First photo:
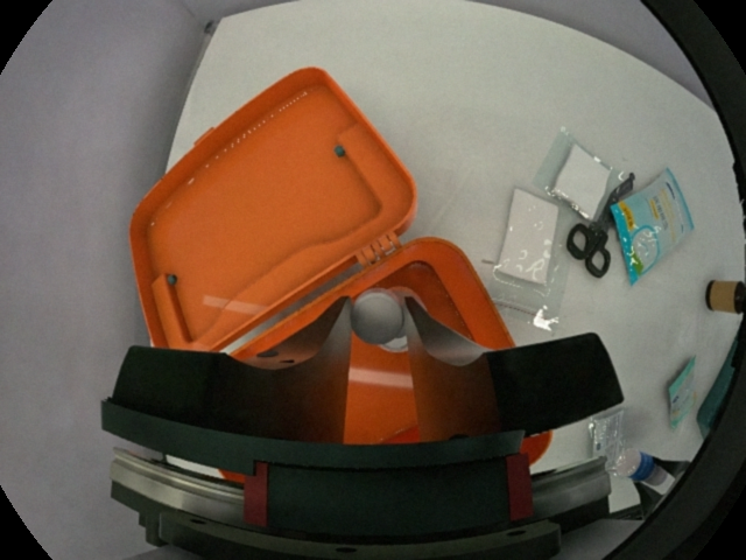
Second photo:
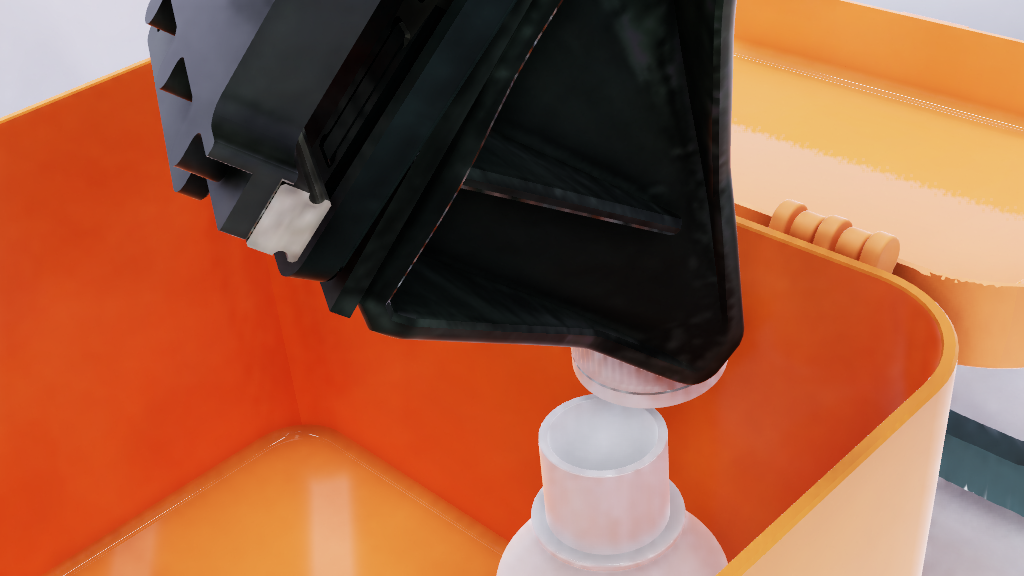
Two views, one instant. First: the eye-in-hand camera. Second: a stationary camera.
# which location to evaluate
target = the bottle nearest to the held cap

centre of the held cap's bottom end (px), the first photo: (377, 312)
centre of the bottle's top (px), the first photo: (395, 331)
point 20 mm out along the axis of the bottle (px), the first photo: (394, 339)
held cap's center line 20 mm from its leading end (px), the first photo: (376, 319)
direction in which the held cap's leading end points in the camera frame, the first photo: [0.05, -0.06, 1.00]
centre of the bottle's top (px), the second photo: (602, 432)
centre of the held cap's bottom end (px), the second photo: (649, 355)
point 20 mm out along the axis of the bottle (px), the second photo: (596, 341)
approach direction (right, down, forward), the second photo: [0.09, 0.83, 0.55]
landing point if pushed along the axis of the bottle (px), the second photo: (650, 385)
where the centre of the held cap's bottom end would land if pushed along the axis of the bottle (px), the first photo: (378, 311)

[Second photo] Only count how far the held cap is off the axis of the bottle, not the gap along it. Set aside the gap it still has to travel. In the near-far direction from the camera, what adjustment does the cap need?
Move it nearer the camera.

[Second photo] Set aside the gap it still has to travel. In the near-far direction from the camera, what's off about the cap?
It's too far from the camera.

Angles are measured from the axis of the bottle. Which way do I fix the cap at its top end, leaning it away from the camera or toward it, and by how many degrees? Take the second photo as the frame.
Away from the camera, 4°

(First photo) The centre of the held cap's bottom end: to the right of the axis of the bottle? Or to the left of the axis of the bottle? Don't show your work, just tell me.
left

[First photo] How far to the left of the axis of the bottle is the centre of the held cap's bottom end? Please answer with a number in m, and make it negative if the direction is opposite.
0.0099
